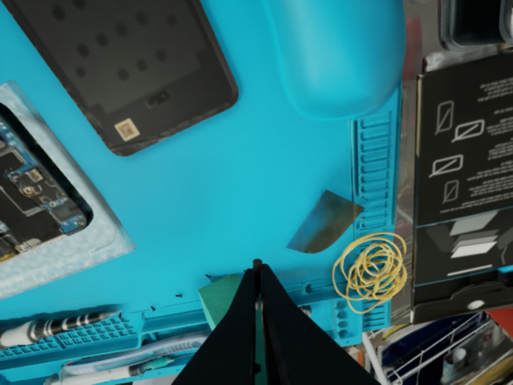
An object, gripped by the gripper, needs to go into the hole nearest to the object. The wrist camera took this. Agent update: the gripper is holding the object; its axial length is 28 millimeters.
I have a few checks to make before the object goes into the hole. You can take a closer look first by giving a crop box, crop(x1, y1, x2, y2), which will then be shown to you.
crop(200, 215, 370, 385)
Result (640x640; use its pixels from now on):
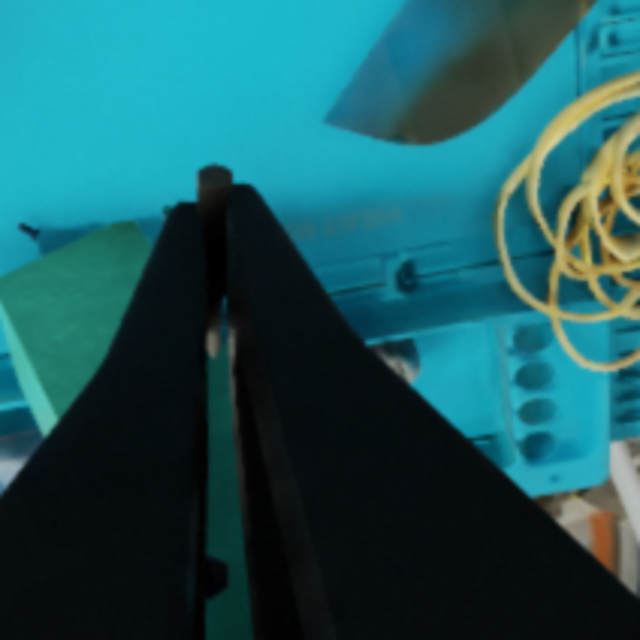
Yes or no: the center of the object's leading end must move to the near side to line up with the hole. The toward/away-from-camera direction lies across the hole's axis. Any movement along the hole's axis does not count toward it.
yes
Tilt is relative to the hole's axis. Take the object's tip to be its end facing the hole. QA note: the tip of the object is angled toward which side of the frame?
Left
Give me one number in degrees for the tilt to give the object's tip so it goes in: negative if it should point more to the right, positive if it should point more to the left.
-6.9°
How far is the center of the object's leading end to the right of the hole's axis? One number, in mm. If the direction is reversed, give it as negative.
+5.3
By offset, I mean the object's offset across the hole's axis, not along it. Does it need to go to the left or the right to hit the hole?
left
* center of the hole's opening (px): x=209, y=576
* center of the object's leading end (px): x=213, y=355
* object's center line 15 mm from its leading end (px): x=214, y=262
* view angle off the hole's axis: 30.8 degrees
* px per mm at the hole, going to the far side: 8.0
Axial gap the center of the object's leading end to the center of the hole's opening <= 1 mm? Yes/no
no
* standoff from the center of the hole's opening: 32.9 mm
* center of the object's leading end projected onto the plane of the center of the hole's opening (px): x=241, y=526
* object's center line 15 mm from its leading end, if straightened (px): x=198, y=262
